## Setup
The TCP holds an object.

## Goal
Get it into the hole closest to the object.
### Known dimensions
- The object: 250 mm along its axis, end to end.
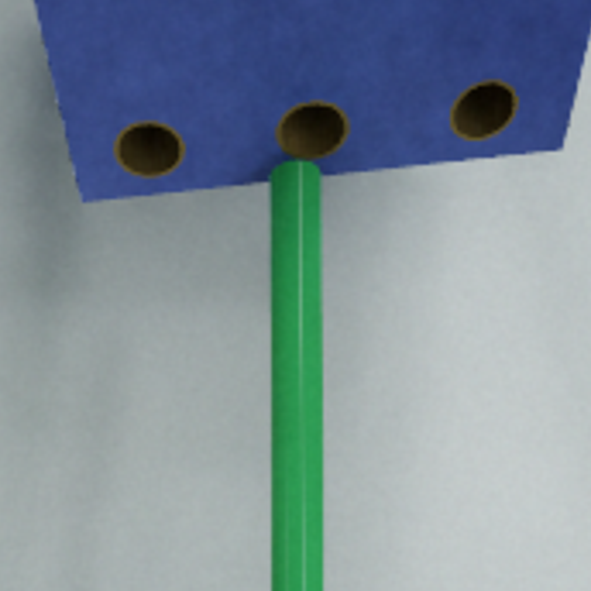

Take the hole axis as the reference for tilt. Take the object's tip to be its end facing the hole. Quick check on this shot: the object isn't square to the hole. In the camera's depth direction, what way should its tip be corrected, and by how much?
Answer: Away from the camera, 11°
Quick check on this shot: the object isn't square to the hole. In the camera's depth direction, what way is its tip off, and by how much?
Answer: Toward the camera, 11°
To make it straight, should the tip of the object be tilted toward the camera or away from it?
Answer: The tip should be tilted 11° away from the camera.
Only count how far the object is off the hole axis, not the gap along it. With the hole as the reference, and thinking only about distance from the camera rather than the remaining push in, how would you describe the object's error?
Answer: Further from the camera than the target
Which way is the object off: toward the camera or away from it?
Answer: Away from the camera, 6.0 mm.
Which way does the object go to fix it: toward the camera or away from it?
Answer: Toward the camera, 6.0 mm.
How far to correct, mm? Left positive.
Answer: -3.0 mm
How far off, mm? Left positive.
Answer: 3.0 mm
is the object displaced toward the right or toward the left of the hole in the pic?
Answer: toward the left
